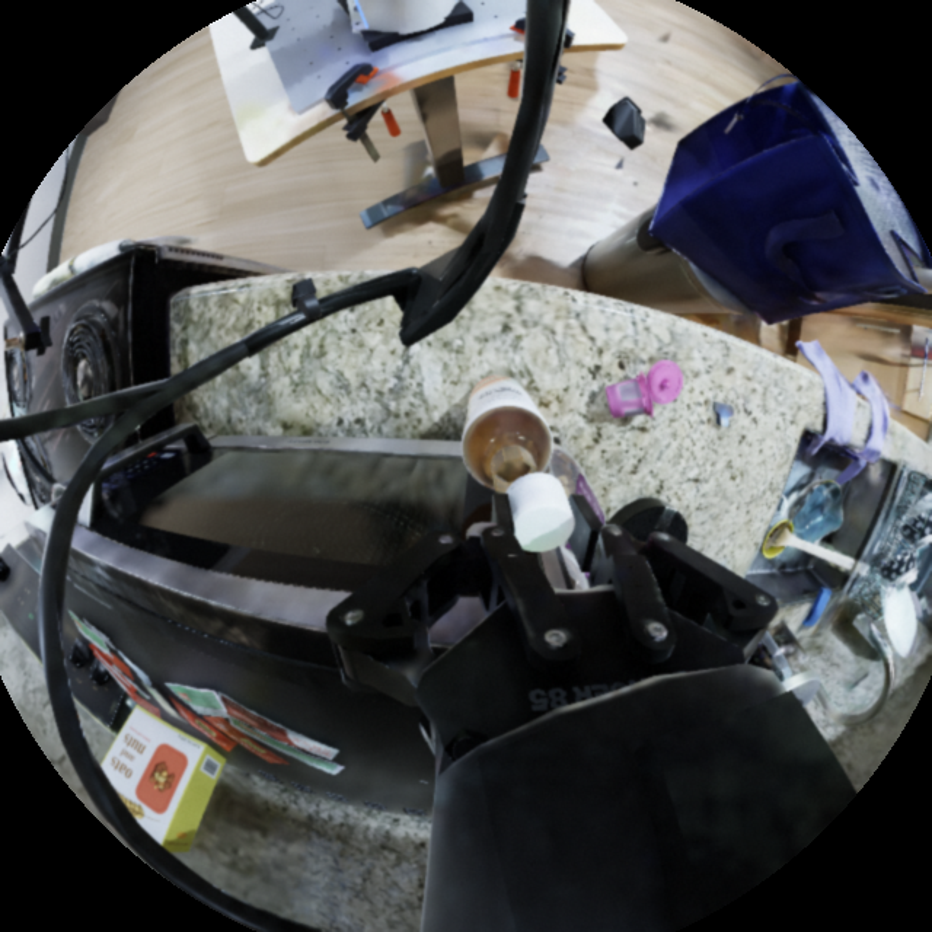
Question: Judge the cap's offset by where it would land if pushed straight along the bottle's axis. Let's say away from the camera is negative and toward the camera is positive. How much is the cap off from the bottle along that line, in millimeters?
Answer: -5 mm
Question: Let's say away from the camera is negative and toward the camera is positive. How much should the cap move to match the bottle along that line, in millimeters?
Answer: +5 mm
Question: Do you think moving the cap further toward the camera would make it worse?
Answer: No
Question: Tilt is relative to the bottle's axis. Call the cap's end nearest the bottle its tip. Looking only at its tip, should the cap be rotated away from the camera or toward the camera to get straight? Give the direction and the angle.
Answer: Away from the camera, 12°
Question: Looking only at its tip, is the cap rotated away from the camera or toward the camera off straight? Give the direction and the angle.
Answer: Toward the camera, 12°
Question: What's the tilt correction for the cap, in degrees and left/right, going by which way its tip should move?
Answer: 4° left
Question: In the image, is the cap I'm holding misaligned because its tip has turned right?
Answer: Yes
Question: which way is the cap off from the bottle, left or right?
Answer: right
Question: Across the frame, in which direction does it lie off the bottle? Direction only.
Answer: right
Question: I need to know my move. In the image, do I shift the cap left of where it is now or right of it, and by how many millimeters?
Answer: Left of it, 7 mm
